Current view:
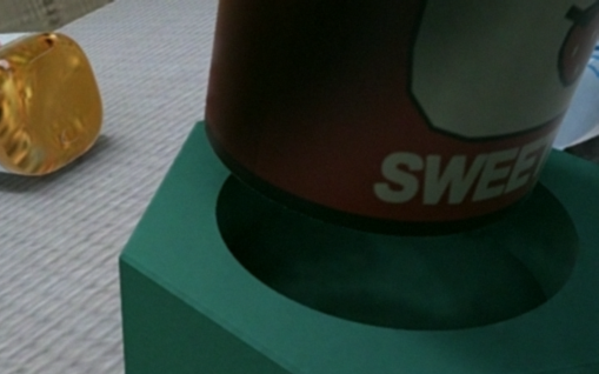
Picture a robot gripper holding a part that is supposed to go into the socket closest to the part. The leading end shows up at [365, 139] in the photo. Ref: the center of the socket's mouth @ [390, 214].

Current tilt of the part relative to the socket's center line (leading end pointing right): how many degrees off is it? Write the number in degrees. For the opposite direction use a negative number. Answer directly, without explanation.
-6
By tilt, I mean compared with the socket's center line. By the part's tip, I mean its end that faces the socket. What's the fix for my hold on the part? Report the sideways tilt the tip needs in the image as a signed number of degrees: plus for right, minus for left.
6°
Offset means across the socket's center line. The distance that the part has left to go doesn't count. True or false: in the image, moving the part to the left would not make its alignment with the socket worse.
False
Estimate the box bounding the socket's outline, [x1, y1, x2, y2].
[215, 128, 578, 330]
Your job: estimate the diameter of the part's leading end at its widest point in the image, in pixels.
337 px
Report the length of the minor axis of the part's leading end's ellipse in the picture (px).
165 px
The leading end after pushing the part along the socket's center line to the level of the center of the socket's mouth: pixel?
[360, 176]
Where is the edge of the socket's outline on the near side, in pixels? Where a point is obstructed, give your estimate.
[375, 326]
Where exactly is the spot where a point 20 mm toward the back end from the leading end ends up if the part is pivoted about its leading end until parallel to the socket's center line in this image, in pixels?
[383, 18]
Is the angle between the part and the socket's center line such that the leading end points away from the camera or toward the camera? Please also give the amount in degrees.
0 deg
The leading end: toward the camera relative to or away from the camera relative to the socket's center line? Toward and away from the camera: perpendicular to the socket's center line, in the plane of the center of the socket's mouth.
away
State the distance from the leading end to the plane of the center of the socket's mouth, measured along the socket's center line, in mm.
7 mm
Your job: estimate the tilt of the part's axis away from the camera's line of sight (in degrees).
61 deg
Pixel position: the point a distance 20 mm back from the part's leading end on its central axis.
[397, 20]
